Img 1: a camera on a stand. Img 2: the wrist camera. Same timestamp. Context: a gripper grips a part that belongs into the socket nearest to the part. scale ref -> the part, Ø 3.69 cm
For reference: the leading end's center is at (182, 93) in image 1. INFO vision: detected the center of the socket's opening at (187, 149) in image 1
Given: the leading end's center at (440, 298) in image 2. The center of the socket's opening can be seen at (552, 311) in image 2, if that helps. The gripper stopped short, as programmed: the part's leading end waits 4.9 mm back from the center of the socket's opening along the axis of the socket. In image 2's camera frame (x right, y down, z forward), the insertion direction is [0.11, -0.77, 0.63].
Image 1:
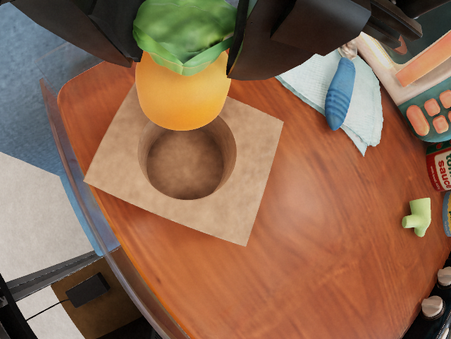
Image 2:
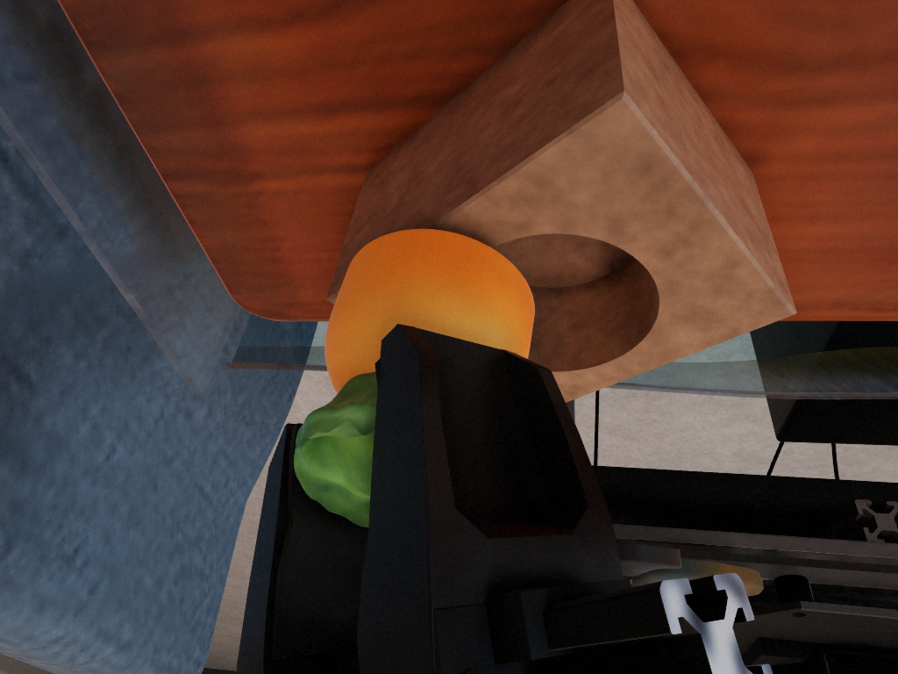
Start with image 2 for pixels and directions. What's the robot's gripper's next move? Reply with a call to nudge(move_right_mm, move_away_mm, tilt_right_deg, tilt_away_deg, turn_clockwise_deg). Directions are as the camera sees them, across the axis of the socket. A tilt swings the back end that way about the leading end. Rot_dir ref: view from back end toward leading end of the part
nudge(22.5, 6.6, 4, 1, 0)
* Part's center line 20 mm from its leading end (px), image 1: (184, 62)
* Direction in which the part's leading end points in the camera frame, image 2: [0.18, -0.75, 0.64]
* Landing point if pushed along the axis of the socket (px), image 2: (443, 280)
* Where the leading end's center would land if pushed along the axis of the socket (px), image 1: (181, 99)

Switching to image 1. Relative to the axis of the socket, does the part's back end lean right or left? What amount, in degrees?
0.5° left
